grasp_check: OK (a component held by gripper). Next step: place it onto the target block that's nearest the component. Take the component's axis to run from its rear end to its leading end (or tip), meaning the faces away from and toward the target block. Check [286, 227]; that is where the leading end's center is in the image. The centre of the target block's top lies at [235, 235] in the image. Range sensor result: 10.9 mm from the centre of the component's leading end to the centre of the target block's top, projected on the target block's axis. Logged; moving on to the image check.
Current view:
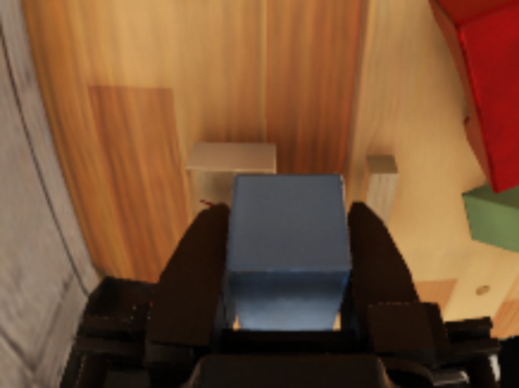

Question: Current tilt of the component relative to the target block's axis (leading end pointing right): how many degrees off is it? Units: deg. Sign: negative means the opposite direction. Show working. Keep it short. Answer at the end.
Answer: Leading end at [286, 227]
20 mm back along its center line: [286, 285]
If it were straight, that would be at [286, 276]
The difference has a component of 1.6 px right
At about 3.5 px/mm, that's 1.6 / 3.5 = 0.5 mm
Its rear end leans asin(0.5 / 20) = 1° that way, so its leading end points left
Final answer: -1
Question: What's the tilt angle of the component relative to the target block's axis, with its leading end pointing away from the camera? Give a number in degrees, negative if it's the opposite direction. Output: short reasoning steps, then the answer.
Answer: Leading end at [286, 227]
20 mm back along its center line: [286, 285]
If it were straight, that would be at [286, 276]
The difference has a component of 10.3 px farther from the camera
At about 2.09 px/mm, that's 10.3 / 2.09 = 4.9 mm
Its rear end leans asin(4.9 / 20) = 14° that way, so its leading end points closer to the camera
Final answer: -14
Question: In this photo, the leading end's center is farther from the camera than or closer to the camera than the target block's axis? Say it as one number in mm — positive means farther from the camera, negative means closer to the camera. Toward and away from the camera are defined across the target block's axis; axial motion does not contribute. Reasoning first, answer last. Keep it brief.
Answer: Leading end at [286, 227], target block at [235, 235]
Gap along the axis ≈ 10.9 mm
Pushed straight on, it lands at [286, 204]
Its miss has a component of 35.0 px closer to the camera
Scale that way ≈ 2.04 px/mm
Offset = 35.0 / 2.04 = 17.2 mm
Final answer: -17.2
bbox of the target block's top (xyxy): [184, 168, 277, 287]
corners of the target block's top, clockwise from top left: [184, 168], [275, 170], [277, 287], [204, 284]
